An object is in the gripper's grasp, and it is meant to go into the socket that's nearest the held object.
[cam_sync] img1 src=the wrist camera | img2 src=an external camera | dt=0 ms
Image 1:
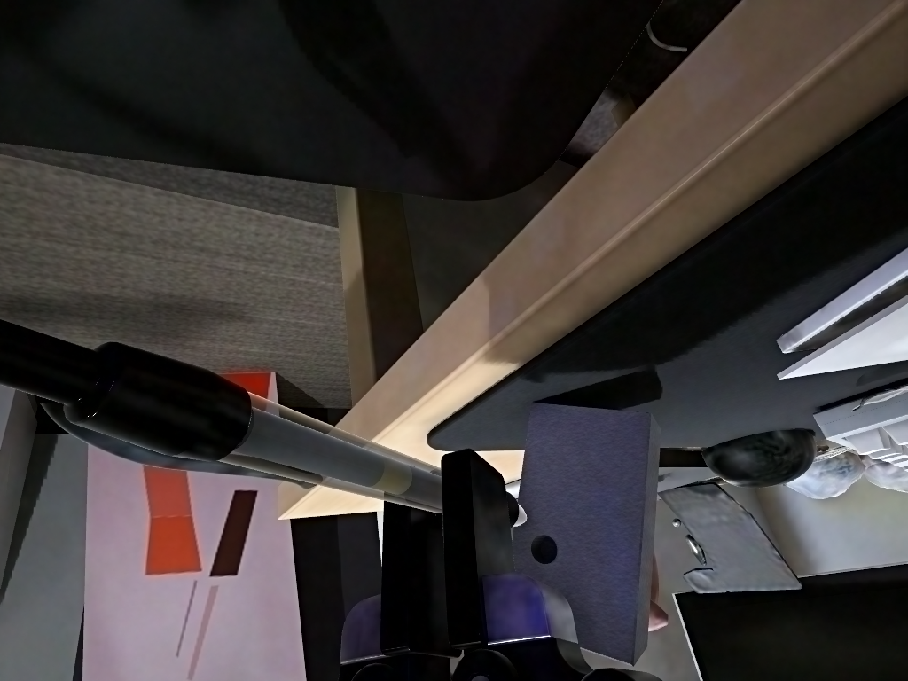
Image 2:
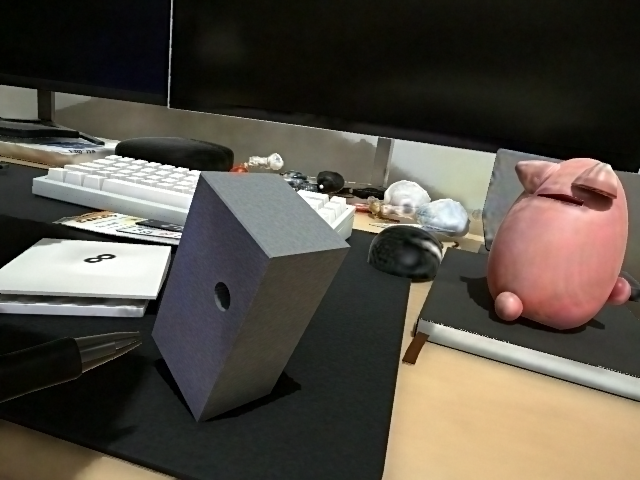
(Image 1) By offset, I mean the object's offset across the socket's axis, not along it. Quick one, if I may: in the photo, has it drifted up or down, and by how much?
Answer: Up, 10.1 mm
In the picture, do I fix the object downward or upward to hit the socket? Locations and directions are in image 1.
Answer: Fix it downward in the picture.
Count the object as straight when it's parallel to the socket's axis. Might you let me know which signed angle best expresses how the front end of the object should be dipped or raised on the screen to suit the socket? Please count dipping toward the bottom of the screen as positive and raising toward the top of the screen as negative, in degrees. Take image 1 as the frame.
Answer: -4°
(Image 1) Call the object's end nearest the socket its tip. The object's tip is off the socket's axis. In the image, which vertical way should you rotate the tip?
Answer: Up
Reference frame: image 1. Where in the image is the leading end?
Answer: (521, 517)
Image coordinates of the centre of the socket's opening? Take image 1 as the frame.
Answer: (544, 549)
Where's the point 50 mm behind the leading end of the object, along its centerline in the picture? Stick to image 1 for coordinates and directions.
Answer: (451, 494)
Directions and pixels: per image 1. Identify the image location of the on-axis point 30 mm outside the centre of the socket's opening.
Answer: (514, 551)
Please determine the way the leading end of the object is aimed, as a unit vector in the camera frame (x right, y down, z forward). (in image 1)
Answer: [0.45, 0.40, 0.80]
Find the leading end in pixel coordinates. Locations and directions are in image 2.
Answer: (139, 337)
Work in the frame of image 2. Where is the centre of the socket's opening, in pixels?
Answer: (222, 296)
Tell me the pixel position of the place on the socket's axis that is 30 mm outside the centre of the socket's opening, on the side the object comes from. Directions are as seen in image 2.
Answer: (128, 315)
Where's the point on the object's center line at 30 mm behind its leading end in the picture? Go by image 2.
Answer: (18, 372)
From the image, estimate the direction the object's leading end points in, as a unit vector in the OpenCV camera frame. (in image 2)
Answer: [0.73, -0.14, 0.67]
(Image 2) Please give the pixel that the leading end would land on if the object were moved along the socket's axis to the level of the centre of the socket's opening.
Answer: (214, 320)
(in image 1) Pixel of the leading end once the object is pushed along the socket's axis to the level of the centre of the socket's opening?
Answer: (545, 519)
